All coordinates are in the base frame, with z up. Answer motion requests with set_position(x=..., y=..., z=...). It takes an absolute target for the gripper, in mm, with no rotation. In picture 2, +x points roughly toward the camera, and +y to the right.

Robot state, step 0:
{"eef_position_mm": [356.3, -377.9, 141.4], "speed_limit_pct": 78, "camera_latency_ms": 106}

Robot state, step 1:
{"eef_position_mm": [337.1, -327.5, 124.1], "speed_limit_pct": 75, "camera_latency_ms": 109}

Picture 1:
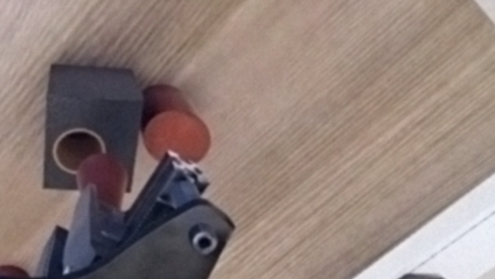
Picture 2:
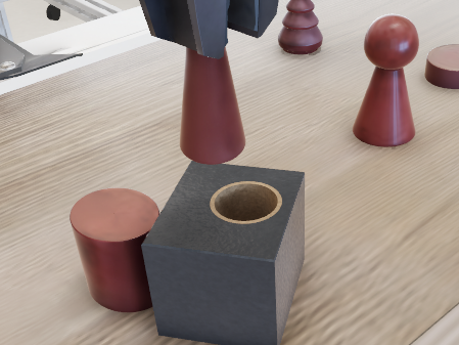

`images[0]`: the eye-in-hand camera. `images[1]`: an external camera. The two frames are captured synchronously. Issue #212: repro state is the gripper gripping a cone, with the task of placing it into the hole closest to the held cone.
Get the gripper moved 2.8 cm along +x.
set_position(x=365.1, y=-327.5, z=124.1)
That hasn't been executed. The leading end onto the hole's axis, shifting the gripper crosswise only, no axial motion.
set_position(x=336.5, y=-316.4, z=124.1)
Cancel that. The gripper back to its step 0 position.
set_position(x=356.3, y=-377.9, z=141.4)
